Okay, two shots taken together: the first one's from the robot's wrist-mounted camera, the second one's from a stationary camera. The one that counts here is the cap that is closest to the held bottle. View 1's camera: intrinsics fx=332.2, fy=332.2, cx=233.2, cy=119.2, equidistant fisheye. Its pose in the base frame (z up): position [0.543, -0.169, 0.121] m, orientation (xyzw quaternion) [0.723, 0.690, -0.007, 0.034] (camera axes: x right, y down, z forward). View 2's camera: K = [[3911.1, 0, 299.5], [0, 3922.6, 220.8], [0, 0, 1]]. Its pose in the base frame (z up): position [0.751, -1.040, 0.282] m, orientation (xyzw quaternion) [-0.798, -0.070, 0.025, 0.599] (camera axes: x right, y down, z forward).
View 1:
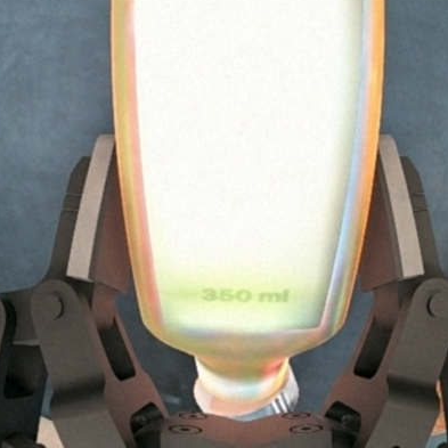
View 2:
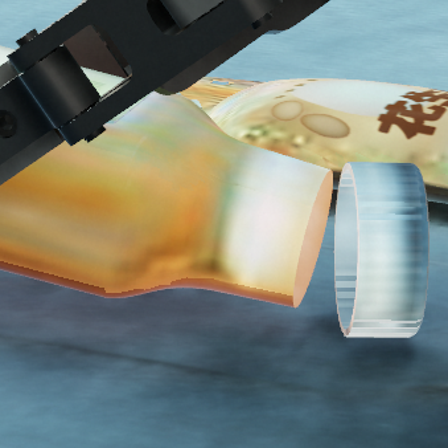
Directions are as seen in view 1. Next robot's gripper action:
Swing the held bottle's tail end 14 degrees to the left and 15 degrees away from the viewer, pivoting on its leading end. Shift the held bottle 2.0 mm to the left and 2.4 mm away from the viewer. Then push it straight in.
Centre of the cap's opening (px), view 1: (240, 379)
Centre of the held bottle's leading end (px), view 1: (241, 369)
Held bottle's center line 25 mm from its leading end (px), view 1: (242, 329)
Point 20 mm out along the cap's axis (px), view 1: (224, 346)
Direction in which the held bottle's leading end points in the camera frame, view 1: [0.00, 0.98, 0.20]
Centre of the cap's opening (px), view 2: (346, 249)
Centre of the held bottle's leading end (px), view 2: (313, 238)
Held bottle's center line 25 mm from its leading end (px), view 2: (210, 211)
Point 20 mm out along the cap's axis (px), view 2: (260, 248)
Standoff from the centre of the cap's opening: 7.5 mm
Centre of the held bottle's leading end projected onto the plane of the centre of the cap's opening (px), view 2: (345, 239)
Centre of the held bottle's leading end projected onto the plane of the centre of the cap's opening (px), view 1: (247, 380)
